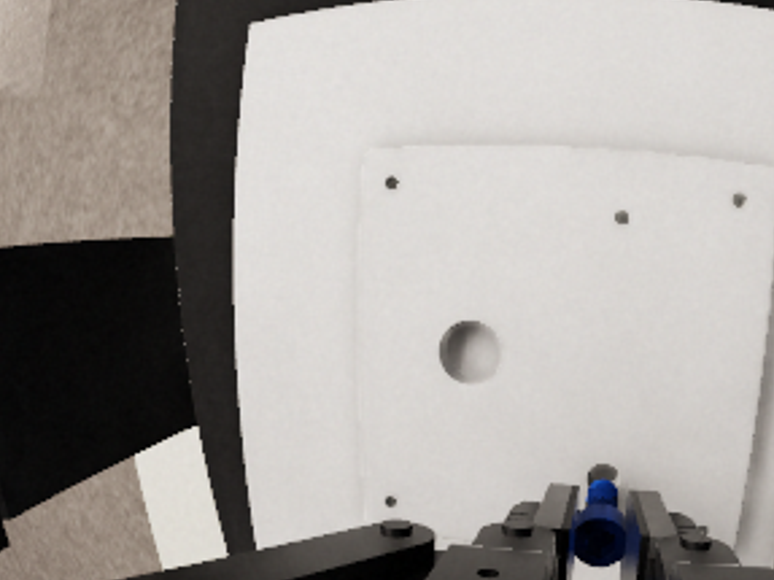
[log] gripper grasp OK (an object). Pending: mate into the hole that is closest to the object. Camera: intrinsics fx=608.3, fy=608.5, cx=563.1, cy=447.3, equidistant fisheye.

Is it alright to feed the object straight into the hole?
Yes. It's lined up and straight, so slide it straight in.
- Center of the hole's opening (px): (603, 479)
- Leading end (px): (602, 492)
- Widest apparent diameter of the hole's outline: 33 px
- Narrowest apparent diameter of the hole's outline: 30 px
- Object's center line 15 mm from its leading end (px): (601, 517)
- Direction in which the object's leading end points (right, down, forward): [0.08, -0.33, 0.94]
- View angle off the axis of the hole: 21°
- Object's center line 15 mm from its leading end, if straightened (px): (600, 515)
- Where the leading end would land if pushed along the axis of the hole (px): (603, 480)
